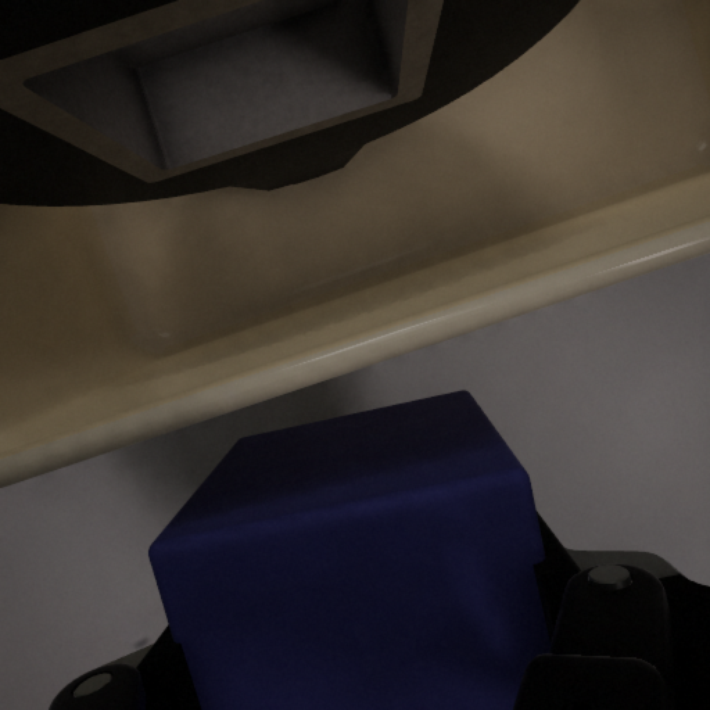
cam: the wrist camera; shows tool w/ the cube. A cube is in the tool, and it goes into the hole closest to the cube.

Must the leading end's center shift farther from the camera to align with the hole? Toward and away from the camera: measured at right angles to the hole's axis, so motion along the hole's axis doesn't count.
yes
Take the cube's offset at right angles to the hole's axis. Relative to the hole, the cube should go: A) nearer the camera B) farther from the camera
B
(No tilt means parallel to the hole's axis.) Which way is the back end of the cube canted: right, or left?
It's canted left.
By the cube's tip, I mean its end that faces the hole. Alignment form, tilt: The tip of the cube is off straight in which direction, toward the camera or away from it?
The tip is off straight by 3° toward the camera.
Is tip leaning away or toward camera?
toward
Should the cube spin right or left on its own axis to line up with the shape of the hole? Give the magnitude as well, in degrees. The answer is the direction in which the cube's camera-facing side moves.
1° right
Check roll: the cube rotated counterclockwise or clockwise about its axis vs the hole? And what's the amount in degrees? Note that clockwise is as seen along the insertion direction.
1° counterclockwise
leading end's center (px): (343, 448)
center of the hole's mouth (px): (254, 91)
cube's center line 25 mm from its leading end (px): (371, 563)
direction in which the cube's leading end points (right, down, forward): [-0.22, -0.97, -0.13]
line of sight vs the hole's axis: 69°
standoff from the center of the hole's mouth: 72.2 mm
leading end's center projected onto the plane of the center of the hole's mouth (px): (234, 89)
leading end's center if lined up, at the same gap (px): (359, 440)
